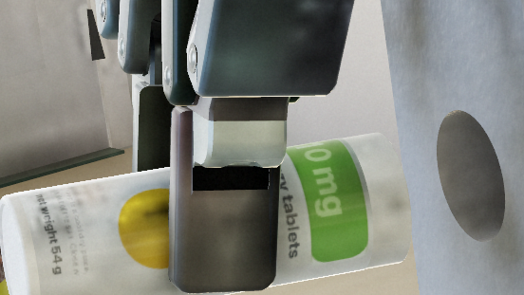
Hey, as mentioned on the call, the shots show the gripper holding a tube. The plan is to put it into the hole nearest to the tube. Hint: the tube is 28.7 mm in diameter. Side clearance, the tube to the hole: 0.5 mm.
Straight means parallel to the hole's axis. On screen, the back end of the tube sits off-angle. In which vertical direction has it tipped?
Up
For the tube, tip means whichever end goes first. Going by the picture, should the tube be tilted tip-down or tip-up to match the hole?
tip-up
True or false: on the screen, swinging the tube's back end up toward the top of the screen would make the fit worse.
True
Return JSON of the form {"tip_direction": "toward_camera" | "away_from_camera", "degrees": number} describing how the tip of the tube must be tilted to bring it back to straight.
{"tip_direction": "away_from_camera", "degrees": 5.9}
